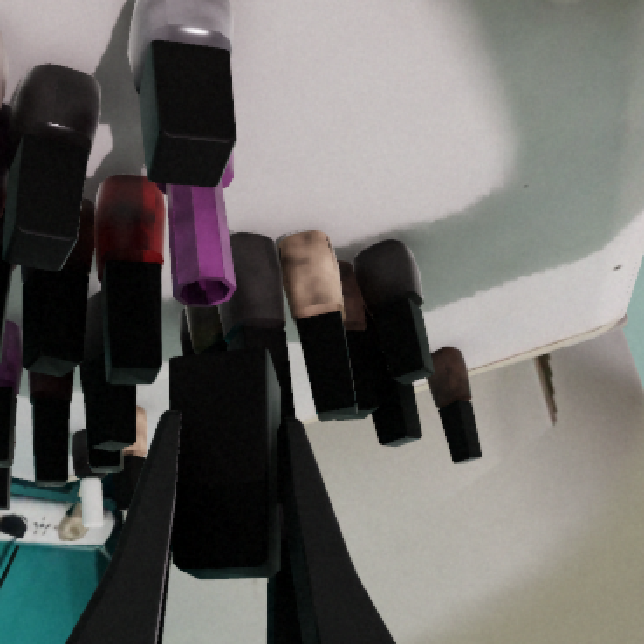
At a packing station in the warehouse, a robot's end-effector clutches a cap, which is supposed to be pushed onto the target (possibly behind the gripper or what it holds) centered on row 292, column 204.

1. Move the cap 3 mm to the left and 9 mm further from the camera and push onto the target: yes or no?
No. Tilt the cap's back end 6° to the right and 7° further from the camera, pivoting on its leading end. Then make that move, and push it straight on.

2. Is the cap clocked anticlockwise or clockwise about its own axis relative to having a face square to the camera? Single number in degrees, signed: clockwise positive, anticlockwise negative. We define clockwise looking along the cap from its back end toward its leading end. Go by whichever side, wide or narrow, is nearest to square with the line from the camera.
-13
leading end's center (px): (227,375)
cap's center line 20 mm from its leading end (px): (227,468)
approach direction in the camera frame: [-0.12, -0.90, 0.42]
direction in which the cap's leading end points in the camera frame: [-0.01, -0.85, 0.52]
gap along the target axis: 25 mm
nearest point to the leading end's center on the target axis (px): (214,391)
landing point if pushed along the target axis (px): (215,271)
